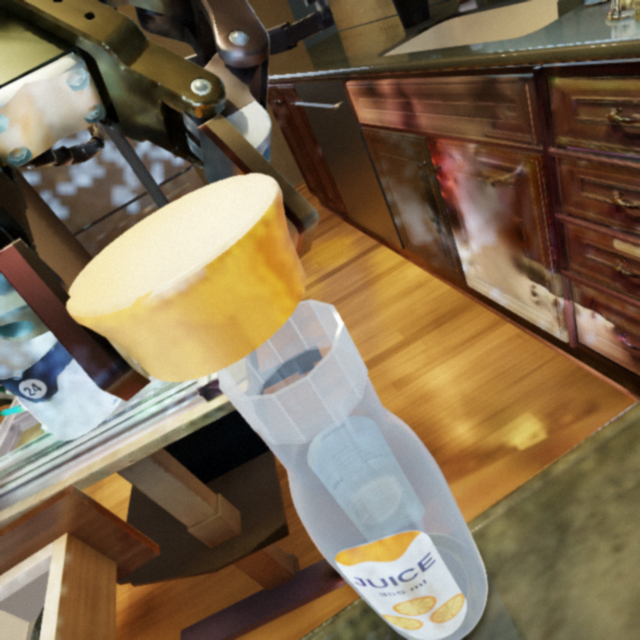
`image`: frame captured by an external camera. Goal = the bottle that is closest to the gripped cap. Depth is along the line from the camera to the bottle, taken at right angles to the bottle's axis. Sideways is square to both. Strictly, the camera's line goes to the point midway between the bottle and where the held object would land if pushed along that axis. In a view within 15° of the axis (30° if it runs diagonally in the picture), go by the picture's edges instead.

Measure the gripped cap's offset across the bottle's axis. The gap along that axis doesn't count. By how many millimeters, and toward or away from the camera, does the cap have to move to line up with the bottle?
8 mm away from the camera.

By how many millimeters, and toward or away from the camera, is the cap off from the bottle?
8 mm toward the camera.

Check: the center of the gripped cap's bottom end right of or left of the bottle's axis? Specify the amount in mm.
left, 7 mm

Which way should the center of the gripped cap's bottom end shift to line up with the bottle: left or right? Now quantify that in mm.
right, 7 mm
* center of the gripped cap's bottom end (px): (224, 313)
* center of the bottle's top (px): (277, 345)
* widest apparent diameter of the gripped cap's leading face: 186 px
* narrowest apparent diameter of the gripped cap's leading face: 83 px
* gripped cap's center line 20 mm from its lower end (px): (177, 247)
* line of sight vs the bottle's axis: 57°
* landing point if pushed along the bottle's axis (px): (266, 372)
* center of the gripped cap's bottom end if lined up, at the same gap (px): (240, 287)
